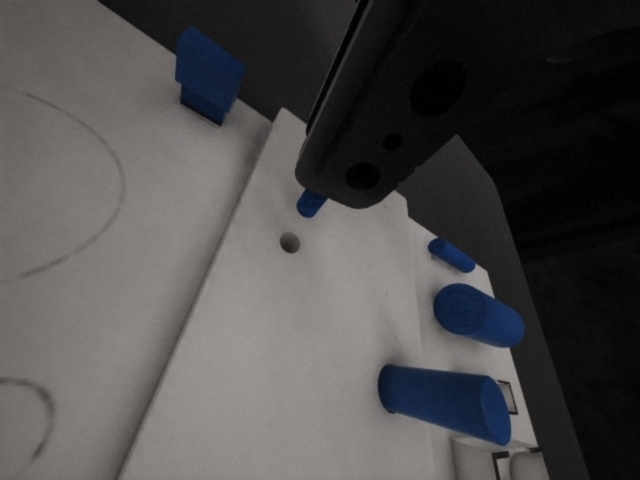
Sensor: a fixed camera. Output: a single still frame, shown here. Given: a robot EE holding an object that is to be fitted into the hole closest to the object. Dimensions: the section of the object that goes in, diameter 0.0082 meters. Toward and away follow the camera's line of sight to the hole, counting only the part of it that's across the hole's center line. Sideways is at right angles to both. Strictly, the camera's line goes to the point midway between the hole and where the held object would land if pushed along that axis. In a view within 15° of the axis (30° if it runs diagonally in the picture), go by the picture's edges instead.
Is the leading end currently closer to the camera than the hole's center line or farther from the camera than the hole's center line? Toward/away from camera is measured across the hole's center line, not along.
farther
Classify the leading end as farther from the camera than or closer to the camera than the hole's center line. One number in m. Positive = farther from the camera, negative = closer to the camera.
0.0076
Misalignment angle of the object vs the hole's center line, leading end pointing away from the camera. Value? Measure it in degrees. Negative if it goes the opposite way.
5
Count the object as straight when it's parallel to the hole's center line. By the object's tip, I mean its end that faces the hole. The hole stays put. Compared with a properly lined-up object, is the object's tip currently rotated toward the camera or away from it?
The tip is rotated 5° away from the camera.
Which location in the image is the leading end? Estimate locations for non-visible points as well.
[305, 209]
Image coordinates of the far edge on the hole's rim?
[297, 236]
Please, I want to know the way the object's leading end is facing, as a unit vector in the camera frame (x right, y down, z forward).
[-0.42, 0.42, 0.80]
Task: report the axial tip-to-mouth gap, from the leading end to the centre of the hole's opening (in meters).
0.0112
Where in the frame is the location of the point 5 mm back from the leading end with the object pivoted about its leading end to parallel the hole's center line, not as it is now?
[312, 202]
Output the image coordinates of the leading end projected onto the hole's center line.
[304, 231]
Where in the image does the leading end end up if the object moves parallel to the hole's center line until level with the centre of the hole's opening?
[292, 221]
